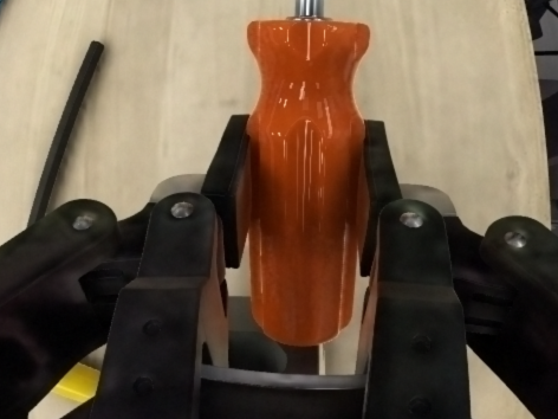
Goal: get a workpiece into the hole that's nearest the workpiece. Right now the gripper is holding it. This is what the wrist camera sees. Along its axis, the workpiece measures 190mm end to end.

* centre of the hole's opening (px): [234, 360]
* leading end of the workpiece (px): [301, 321]
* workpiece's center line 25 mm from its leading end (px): [303, 250]
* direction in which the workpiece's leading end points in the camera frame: [-0.02, 0.98, 0.19]
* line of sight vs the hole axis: 48°
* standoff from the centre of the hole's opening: 7 mm
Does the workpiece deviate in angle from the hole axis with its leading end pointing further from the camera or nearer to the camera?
further
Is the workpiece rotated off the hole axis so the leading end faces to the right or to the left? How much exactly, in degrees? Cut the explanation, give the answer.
4° left
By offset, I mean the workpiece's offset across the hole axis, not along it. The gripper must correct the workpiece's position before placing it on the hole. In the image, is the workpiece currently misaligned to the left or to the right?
To the right
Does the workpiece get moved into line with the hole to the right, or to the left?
left
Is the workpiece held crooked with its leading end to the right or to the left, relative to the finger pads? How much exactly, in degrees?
0°
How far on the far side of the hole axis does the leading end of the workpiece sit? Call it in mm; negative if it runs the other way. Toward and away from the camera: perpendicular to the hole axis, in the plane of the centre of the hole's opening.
8
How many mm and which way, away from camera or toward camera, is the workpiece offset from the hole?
8 mm away from the camera.
